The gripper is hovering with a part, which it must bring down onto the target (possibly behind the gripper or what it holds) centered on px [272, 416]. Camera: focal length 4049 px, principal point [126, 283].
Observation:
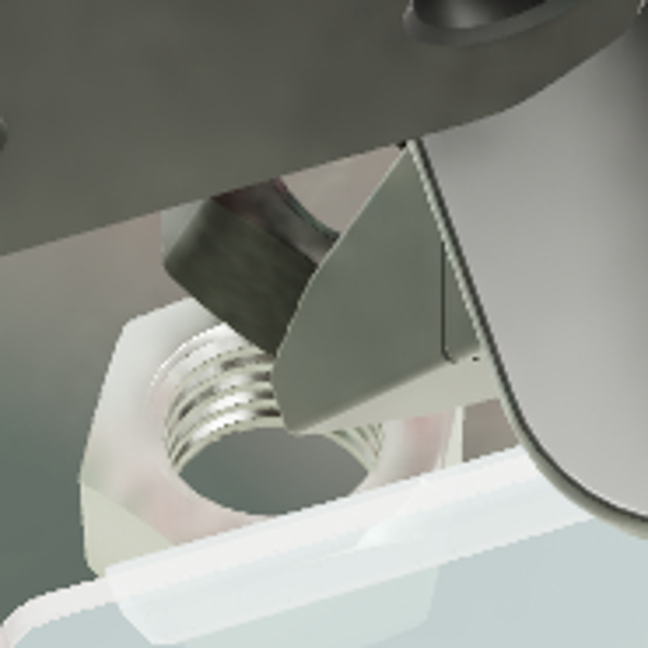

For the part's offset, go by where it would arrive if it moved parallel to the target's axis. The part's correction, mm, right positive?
-3.1 mm

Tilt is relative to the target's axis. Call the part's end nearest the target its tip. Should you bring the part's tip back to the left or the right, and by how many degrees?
The right, 19°

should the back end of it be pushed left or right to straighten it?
left

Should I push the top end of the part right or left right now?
Left

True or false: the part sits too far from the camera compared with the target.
True

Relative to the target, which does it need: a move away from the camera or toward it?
toward

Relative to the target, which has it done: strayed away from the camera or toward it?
away

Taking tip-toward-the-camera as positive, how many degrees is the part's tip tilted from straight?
-11 degrees

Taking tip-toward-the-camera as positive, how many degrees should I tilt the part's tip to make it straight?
11 degrees
